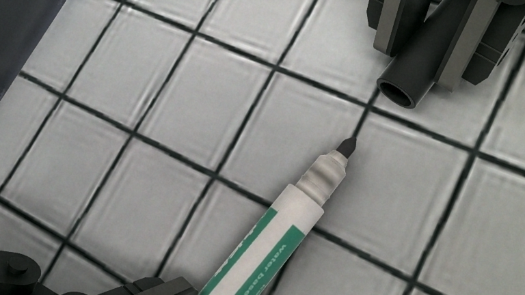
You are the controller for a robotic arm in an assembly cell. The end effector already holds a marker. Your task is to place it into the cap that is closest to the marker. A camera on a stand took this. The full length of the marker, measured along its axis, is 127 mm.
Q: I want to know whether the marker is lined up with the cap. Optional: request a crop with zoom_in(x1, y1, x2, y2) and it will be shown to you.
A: zoom_in(310, 40, 470, 200)
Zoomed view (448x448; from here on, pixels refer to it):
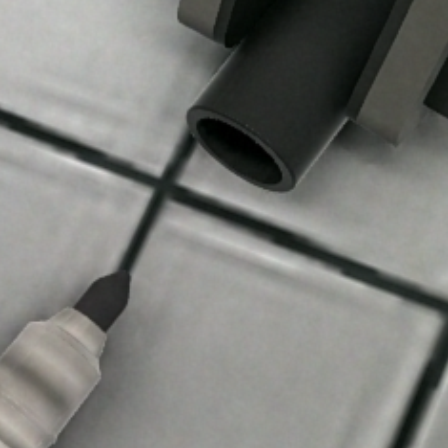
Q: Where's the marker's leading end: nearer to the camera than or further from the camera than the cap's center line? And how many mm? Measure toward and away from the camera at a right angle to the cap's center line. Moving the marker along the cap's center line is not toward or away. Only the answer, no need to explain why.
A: further, 3 mm
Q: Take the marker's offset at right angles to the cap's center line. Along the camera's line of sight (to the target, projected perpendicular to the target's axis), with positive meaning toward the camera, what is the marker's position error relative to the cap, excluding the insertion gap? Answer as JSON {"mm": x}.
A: {"mm": -3}
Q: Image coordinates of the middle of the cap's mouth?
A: (238, 151)
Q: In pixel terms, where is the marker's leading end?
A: (126, 273)
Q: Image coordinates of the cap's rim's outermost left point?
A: (197, 121)
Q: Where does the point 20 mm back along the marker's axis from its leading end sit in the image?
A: (23, 402)
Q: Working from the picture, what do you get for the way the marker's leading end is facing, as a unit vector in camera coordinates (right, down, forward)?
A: [0.63, -0.76, 0.12]
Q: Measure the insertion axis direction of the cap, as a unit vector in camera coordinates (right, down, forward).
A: [0.62, -0.77, 0.11]
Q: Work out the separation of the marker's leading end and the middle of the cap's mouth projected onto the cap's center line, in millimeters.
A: 19 mm
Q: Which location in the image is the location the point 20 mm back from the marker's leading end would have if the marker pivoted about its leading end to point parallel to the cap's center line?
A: (25, 403)
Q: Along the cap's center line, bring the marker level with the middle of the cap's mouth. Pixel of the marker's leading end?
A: (223, 149)
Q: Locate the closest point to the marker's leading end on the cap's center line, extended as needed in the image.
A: (141, 276)
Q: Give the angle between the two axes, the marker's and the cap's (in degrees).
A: 0.8 degrees
